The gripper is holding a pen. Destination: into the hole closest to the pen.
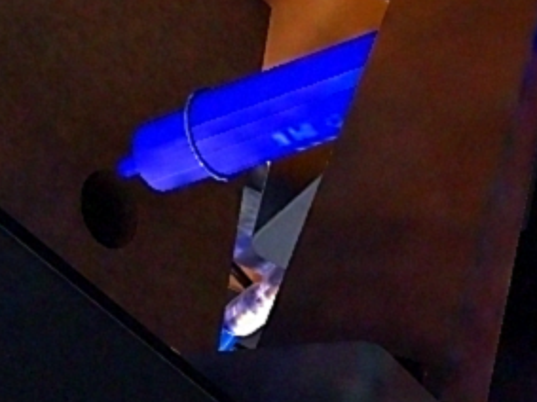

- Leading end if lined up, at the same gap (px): (142, 199)
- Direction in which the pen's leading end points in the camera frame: [-0.83, 0.30, 0.47]
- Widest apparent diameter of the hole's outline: 81 px
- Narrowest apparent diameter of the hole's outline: 54 px
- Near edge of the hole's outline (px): (83, 217)
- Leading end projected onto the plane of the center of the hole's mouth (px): (87, 180)

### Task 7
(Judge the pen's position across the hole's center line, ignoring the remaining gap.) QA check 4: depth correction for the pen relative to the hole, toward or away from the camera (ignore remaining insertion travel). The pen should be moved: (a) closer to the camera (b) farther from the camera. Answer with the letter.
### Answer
b

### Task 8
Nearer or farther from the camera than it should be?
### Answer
nearer

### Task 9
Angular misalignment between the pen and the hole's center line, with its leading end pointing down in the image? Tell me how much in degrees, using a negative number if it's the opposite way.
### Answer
1
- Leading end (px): (119, 169)
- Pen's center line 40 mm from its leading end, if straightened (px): (316, 107)

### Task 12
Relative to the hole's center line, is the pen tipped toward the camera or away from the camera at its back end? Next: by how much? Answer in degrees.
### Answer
Away, 1 degree

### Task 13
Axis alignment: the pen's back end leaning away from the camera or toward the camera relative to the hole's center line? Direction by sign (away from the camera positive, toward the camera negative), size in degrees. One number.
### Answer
1
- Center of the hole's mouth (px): (110, 208)
